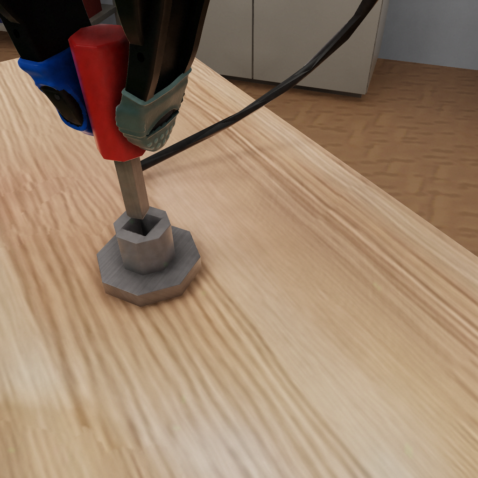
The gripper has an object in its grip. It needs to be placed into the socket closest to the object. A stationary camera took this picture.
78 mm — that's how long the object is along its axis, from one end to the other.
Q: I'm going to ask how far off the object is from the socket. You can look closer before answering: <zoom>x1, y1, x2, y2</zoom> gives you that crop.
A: <zoom>90, 140, 190, 240</zoom>
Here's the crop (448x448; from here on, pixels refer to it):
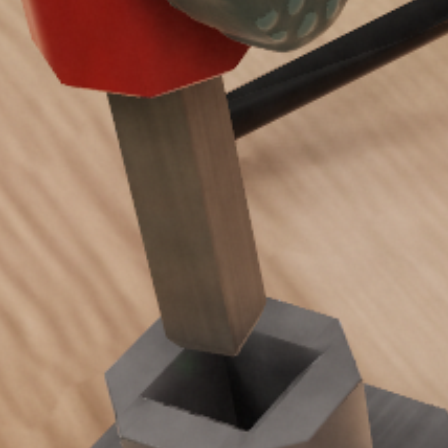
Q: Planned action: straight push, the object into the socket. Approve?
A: Not yet. Roll the object 10° clockwise, as seen from its upper end. Then slide it straight in.
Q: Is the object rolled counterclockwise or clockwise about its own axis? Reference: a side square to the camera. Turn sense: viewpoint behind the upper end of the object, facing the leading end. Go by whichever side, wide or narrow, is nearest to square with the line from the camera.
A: Clockwise
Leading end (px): (220, 334)
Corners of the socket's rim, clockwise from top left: (215, 322), (316, 354), (250, 429), (146, 394)
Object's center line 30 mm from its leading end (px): (163, 76)
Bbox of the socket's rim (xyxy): [146, 322, 316, 429]
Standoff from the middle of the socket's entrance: 5.3 mm
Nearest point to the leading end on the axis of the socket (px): (224, 334)
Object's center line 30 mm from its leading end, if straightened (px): (168, 74)
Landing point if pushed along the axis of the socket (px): (228, 374)
